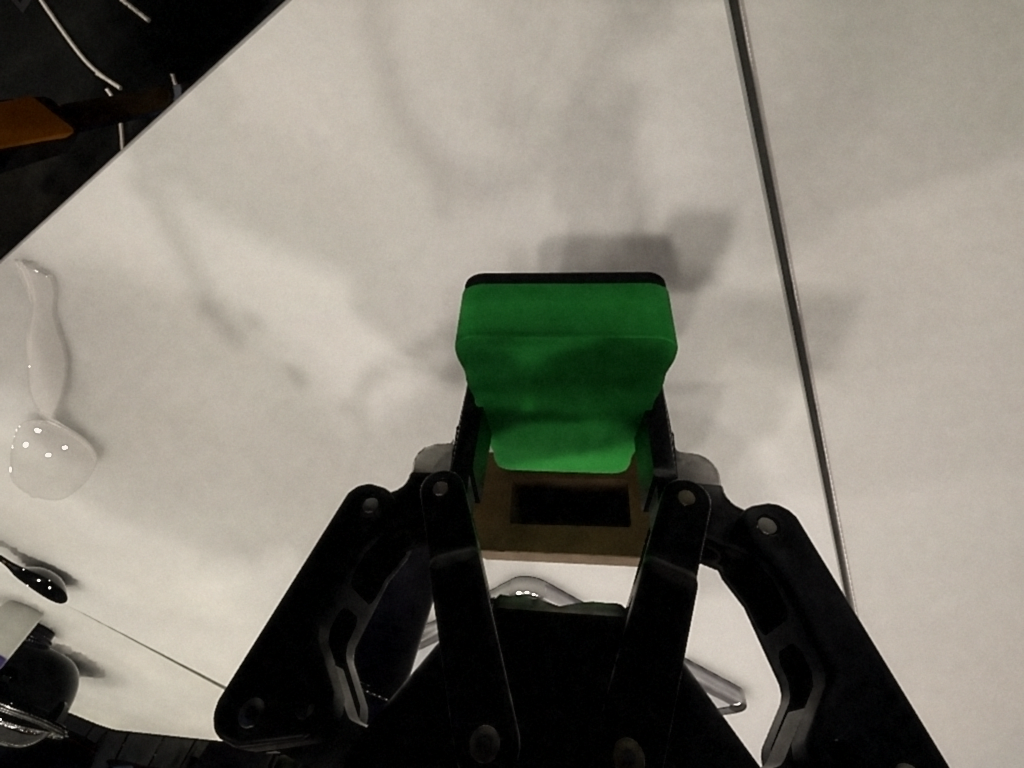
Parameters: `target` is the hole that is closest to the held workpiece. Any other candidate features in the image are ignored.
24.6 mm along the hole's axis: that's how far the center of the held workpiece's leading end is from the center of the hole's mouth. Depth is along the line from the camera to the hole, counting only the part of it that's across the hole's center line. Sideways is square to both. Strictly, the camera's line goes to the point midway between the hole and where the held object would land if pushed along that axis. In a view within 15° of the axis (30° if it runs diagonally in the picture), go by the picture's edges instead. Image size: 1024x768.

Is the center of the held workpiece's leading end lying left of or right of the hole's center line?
Right

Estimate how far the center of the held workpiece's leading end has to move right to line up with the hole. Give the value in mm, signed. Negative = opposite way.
-8.2

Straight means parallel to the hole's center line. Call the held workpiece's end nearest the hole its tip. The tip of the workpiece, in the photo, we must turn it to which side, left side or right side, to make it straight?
right

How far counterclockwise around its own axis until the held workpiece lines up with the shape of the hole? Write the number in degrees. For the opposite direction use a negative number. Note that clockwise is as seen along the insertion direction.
-1

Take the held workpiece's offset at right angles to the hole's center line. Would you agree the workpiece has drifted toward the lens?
No

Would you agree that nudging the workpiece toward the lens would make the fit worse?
No

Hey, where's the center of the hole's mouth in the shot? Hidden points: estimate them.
(568, 501)

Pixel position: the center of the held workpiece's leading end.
(561, 449)

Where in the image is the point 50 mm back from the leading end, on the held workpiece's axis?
(562, 398)

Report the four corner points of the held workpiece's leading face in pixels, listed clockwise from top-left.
(507, 426), (616, 428), (618, 474), (504, 470)

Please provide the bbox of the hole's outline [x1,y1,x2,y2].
[509, 478, 630, 527]

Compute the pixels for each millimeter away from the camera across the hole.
2.1

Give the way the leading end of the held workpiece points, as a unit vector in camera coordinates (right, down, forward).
[0.09, 0.48, 0.87]

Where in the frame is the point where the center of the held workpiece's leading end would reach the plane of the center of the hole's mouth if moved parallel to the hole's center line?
(568, 465)

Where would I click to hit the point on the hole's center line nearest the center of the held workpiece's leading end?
(560, 488)
